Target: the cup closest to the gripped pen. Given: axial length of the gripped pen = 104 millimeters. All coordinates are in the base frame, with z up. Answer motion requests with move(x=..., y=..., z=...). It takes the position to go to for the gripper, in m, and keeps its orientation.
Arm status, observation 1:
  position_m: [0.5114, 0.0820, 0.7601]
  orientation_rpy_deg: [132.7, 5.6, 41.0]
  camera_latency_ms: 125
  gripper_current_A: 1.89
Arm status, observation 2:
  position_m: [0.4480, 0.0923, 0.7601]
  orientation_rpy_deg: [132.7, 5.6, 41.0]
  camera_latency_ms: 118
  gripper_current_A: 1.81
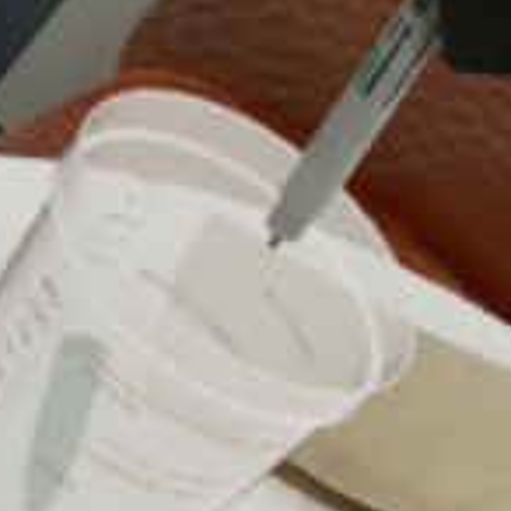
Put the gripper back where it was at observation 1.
move(x=0.5114, y=0.0820, z=0.7601)

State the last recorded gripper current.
1.81 A
